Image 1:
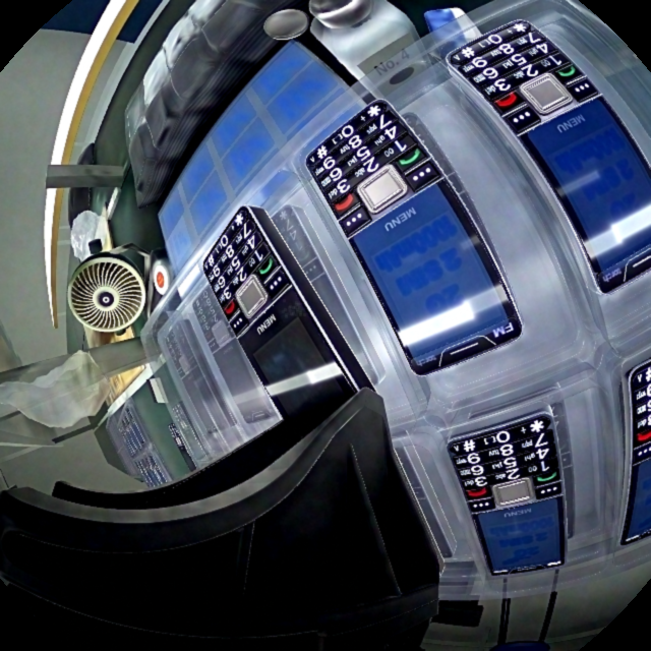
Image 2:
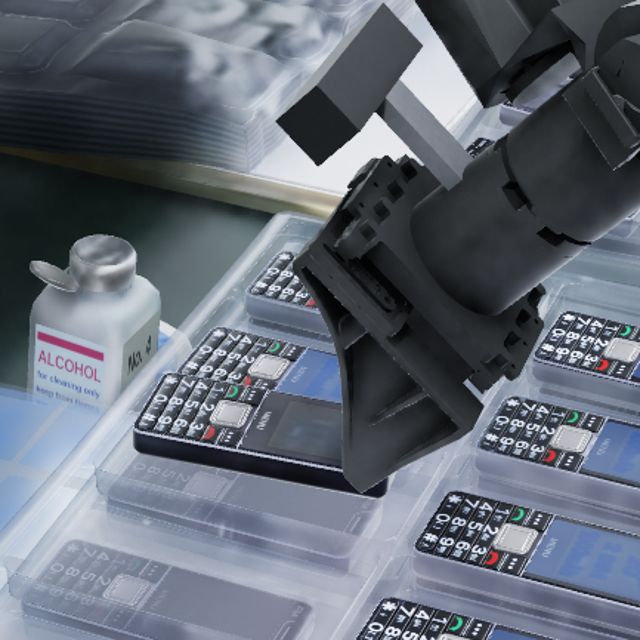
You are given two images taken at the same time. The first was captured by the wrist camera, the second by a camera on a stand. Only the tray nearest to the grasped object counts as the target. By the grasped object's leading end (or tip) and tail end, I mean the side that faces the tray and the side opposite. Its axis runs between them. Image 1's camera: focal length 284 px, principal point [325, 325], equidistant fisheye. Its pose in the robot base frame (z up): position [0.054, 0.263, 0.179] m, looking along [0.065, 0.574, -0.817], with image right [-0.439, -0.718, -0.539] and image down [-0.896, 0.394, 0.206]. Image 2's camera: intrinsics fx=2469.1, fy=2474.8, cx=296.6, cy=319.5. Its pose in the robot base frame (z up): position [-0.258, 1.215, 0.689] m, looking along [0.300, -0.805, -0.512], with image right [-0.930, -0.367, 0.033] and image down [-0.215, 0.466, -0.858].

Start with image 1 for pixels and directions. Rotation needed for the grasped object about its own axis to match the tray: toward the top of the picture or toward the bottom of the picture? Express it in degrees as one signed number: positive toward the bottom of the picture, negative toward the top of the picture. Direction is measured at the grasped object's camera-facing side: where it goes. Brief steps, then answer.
Across its leading end, its midline runs from [240, 236] to [349, 424]
Matched to the tray, that would run from [245, 230] to [341, 426]
So it's rolled about 6° toward the top of the picture
Final answer: +6
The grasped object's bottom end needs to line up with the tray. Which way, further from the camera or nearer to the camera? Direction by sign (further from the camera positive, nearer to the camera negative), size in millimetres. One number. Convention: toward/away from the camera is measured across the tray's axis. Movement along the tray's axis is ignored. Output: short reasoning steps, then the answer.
Image 1: leading end at [290, 324], tray at [293, 323]
Image 2: leading end at [271, 448], tray at [270, 455]
Let g be the gap along the axis, d the offset away from image 1's camera, and s the offset downward in image 1
s ≈ 0.3 mm
In image 1 it looks 1.8 mm out along the axis: 0.66 g + 0.75 d = 1.8
In image 2 it looks 3.0 mm out along the axis: 0.83 g - 0.48 d - 0.29 s = 3.0
Solving: g = 3.4 mm, d = -0.6 mm
Final answer: +0.6
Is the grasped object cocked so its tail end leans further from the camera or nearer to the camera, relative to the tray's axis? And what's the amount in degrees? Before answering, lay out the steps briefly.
If it were straight, the grasped object would be seen about 42° from end-on
It's seen about 42° from end-on
Its tail end leans 42 - 42 = 0°
Final answer: 0 deg
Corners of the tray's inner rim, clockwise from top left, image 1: [289, 161], [426, 430], [301, 453], [207, 251]
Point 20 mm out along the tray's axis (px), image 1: [265, 332]
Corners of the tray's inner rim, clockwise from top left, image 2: [161, 375], [451, 445], [389, 544], [85, 465]
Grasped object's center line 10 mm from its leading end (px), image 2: [272, 430]
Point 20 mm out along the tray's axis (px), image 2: [271, 418]
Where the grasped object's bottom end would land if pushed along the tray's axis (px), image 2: [271, 455]
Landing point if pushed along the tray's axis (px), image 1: [294, 323]
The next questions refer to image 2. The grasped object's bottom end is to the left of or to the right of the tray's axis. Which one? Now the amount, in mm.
Right, 0.6 mm
